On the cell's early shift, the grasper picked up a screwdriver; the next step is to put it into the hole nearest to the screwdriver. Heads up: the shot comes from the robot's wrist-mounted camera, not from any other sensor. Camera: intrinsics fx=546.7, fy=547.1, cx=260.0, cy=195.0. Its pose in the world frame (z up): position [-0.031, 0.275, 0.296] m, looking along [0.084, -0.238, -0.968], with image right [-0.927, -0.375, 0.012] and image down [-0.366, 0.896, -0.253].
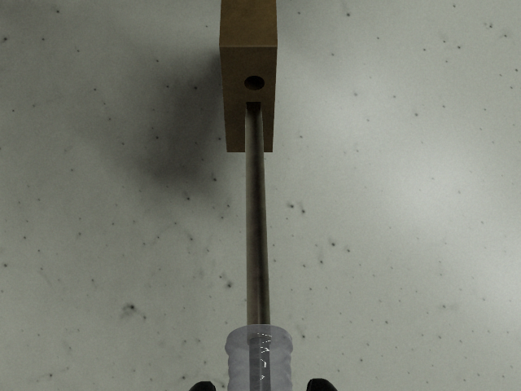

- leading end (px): x=253, y=102
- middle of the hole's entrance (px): x=254, y=83
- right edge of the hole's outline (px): x=264, y=83
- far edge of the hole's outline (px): x=254, y=90
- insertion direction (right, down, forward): [-0.01, -0.84, 0.54]
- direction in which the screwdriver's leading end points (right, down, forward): [-0.02, -0.77, 0.64]
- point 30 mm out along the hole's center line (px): x=254, y=171
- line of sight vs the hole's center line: 45.7°
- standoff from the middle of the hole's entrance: 2.3 mm
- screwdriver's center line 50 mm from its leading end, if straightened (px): x=253, y=263
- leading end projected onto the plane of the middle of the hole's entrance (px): x=253, y=96
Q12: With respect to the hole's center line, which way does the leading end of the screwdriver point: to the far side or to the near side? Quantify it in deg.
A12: far side, 7.0°
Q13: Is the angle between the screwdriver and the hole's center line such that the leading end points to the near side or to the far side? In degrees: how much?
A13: far side, 7.0°
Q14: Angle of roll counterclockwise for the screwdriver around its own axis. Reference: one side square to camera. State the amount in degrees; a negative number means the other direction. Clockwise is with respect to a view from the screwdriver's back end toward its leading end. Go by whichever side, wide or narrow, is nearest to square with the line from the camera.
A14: -0.8
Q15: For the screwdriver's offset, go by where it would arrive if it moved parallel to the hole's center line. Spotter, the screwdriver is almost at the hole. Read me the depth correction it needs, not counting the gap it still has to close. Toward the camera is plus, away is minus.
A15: +5.3 mm
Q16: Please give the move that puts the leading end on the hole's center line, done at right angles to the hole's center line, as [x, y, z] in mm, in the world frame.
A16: [0.4, -1.6, 5.1]
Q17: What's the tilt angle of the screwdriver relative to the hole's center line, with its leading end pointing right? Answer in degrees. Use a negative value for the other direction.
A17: -0.9
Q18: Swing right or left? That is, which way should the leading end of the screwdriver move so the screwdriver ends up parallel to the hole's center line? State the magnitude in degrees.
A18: right, 0.9°
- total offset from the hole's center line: 5.3 mm
